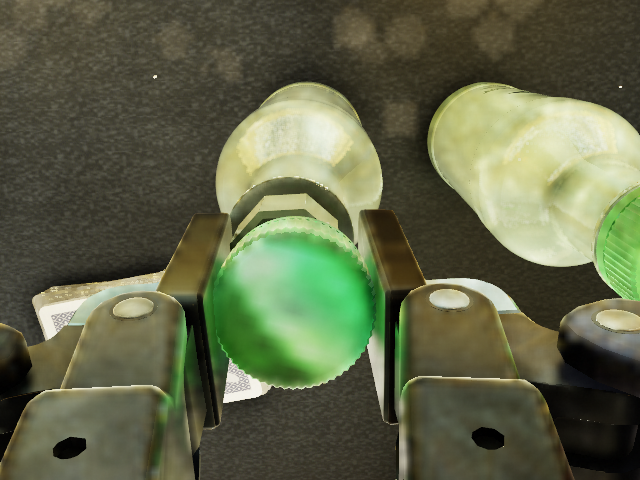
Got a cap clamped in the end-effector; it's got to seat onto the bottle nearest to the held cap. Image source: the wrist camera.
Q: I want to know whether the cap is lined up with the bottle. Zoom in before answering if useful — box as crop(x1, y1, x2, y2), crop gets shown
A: crop(210, 140, 450, 380)
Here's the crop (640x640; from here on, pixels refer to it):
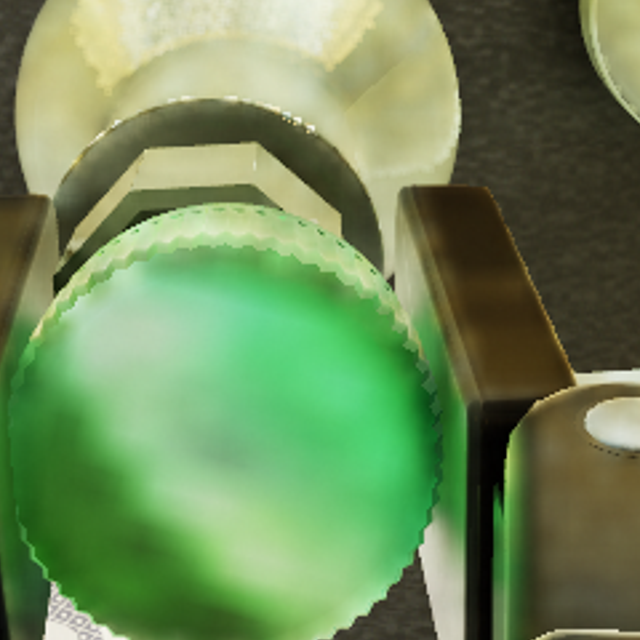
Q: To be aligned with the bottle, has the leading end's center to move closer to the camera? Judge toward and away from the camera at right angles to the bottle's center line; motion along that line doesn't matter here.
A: yes
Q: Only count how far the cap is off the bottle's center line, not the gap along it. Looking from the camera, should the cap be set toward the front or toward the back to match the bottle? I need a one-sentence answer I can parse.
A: It should be set toward the front.
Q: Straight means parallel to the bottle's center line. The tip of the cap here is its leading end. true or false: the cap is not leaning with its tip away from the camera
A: false
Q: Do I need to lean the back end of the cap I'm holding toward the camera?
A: No.
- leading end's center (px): (228, 397)
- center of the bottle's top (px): (202, 327)
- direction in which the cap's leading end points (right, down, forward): [-0.02, -0.15, 0.99]
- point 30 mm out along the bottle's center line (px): (169, 521)
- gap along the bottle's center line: 3 mm
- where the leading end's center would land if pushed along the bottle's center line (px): (230, 378)
